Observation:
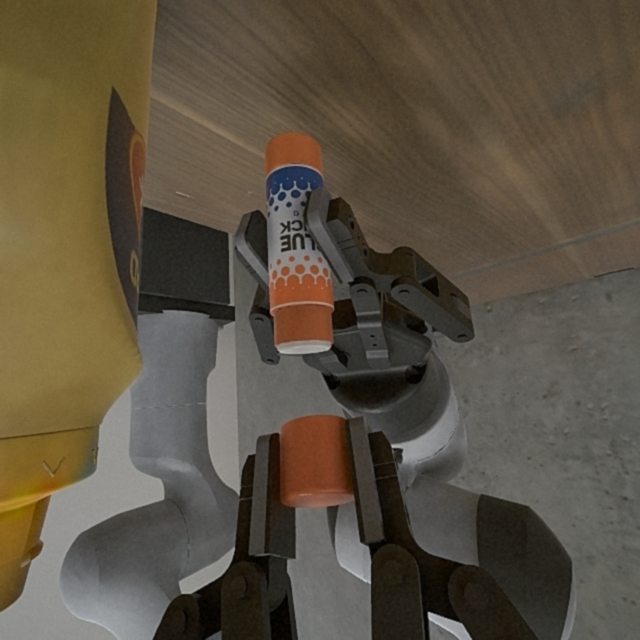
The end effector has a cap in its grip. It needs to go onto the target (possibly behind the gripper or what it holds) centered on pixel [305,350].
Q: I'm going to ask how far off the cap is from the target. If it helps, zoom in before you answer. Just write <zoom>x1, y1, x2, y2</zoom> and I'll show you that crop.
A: <zoom>190, 240, 470, 520</zoom>
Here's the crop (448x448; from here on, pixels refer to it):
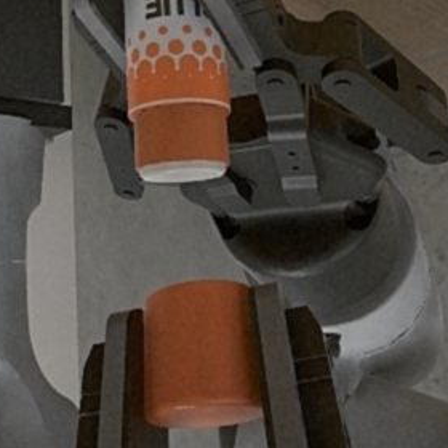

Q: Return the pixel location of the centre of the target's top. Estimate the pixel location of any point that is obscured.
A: (184, 177)

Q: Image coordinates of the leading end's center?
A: (201, 301)

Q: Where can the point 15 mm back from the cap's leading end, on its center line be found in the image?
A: (206, 369)

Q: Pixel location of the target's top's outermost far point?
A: (184, 182)

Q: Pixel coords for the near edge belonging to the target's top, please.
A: (183, 171)

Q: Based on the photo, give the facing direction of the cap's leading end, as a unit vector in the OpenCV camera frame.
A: [-0.08, -0.79, 0.60]

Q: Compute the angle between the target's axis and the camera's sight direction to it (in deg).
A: 83

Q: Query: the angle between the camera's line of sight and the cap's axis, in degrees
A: 71

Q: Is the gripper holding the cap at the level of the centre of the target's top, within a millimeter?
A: no

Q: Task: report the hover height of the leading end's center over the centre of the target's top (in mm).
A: 30.8

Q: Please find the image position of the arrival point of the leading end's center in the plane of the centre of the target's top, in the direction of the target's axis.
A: (192, 172)

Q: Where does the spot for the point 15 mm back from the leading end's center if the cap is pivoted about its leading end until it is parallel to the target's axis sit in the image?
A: (206, 369)

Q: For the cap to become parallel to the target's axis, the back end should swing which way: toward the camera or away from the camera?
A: away

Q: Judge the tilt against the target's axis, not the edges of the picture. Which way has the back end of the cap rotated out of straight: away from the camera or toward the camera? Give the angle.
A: Toward the camera, 25°

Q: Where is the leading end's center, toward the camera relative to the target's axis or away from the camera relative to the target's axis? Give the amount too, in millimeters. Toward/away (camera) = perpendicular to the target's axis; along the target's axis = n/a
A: Unclear from this view: probably between 13.0 mm toward and 1.0 mm away. A closer look or another angle would help.
